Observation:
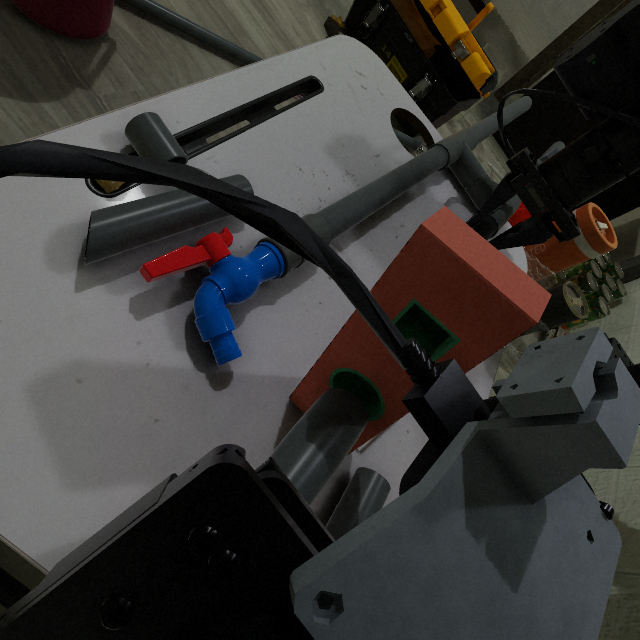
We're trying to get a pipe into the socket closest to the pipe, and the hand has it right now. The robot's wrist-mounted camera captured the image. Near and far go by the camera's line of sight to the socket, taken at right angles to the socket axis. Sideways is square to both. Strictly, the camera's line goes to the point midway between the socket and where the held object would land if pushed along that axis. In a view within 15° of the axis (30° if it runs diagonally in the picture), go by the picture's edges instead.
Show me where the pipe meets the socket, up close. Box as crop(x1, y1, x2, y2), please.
crop(230, 340, 410, 520)
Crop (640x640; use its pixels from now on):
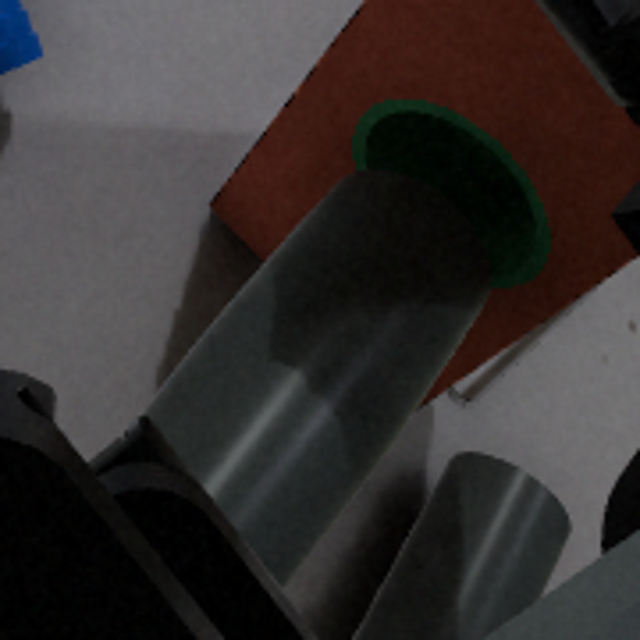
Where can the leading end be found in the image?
(408, 245)
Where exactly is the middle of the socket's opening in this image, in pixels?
(447, 195)
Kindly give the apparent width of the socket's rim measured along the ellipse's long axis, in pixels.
206 px
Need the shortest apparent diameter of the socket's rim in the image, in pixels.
120 px
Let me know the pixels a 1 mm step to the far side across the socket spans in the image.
3.7
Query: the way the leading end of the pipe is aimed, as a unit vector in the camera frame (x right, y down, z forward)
[0.52, -0.46, 0.72]
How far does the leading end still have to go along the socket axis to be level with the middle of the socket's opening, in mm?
8 mm
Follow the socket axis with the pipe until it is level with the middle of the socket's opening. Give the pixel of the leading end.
(436, 213)
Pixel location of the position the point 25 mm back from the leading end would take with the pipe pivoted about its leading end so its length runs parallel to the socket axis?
(314, 351)
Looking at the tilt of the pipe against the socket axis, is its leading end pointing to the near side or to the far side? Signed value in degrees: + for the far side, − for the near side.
+6
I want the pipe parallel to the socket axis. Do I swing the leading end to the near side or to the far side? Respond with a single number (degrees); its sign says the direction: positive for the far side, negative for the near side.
-6
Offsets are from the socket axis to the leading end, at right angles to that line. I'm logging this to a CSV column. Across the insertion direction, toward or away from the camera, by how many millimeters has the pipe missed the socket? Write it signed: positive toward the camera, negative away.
-6
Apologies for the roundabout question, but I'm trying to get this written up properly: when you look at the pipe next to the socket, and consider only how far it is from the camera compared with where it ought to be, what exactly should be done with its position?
Move it closer to the camera
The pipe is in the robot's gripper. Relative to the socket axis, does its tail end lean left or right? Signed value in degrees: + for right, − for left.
+3
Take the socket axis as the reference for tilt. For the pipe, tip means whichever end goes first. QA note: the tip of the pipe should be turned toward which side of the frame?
Right
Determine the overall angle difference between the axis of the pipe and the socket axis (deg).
6 degrees
